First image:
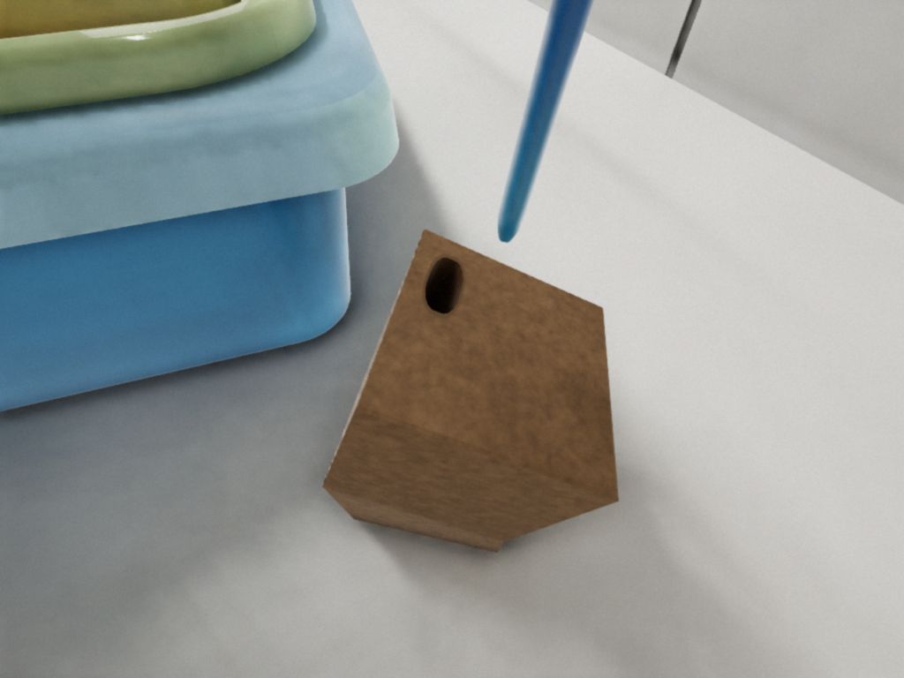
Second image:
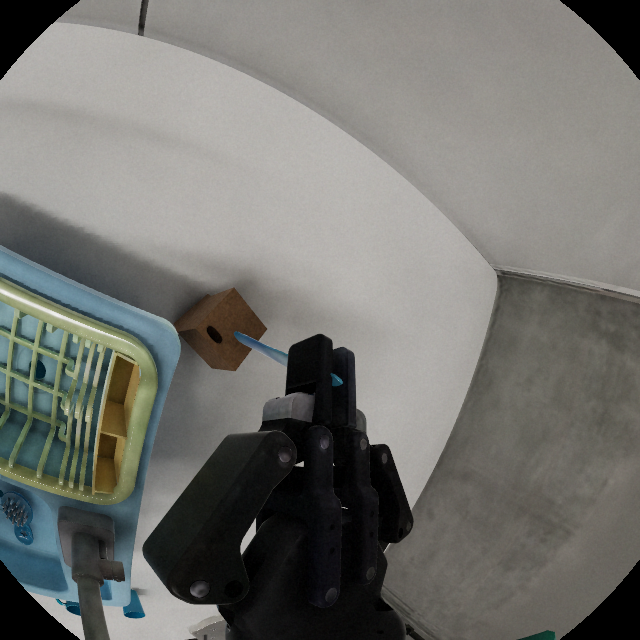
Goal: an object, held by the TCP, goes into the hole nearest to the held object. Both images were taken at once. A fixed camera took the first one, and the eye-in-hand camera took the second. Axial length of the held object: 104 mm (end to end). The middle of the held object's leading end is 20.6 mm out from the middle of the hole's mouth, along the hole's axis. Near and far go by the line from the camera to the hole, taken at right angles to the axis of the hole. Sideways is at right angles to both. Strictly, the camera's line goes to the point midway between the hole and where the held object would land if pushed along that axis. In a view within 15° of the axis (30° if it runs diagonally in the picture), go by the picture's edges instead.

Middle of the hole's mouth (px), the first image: [445, 284]
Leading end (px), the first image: [504, 234]
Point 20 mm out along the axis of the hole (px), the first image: [486, 206]
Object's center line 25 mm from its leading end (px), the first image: [555, 58]
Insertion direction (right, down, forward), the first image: [-0.36, 0.54, 0.76]
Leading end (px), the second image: [236, 335]
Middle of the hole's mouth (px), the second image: [214, 334]
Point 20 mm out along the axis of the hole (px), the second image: [227, 333]
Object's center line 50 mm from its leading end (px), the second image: [273, 353]
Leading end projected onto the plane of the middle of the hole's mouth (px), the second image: [222, 336]
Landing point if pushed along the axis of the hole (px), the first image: [457, 311]
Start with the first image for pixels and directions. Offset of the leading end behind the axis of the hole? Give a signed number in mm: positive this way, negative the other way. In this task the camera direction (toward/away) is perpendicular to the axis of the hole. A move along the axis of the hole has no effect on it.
-5.2
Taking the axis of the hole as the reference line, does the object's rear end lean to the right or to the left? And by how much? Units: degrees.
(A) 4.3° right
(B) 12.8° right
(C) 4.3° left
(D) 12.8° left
D
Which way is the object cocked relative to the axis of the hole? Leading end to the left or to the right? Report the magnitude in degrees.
Right, 12.8°
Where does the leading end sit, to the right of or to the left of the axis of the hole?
Right
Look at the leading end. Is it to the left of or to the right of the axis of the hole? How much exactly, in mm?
Right, 4.9 mm
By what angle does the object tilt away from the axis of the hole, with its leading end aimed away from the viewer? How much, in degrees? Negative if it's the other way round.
8.7
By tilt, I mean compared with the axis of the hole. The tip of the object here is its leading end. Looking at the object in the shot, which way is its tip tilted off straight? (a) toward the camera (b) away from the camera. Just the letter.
b
